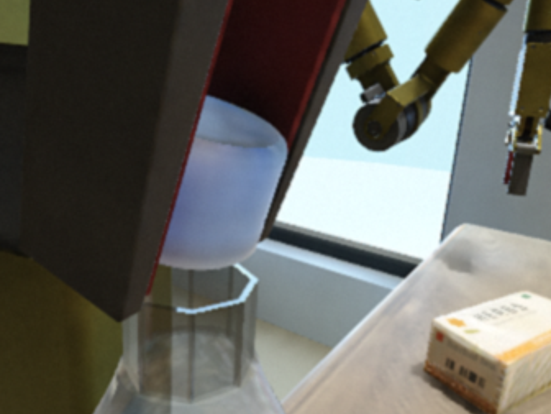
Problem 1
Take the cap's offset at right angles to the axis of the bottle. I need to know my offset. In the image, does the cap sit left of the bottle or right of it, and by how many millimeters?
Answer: Left of it, 3 mm

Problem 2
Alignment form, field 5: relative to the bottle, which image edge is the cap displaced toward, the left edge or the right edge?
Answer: Left edge

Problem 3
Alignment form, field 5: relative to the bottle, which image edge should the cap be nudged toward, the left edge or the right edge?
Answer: Right edge

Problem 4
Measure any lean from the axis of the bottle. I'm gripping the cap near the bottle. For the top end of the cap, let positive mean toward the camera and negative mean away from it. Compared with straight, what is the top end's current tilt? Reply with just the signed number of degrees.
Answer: 12

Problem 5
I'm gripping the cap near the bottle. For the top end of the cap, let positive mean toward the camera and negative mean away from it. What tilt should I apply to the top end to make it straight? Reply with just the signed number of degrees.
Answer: -12

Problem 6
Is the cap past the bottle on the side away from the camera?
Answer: Yes

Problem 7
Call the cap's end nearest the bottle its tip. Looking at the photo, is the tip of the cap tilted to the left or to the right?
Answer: To the left.

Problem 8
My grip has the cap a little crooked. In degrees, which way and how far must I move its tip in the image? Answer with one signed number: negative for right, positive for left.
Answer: -13°
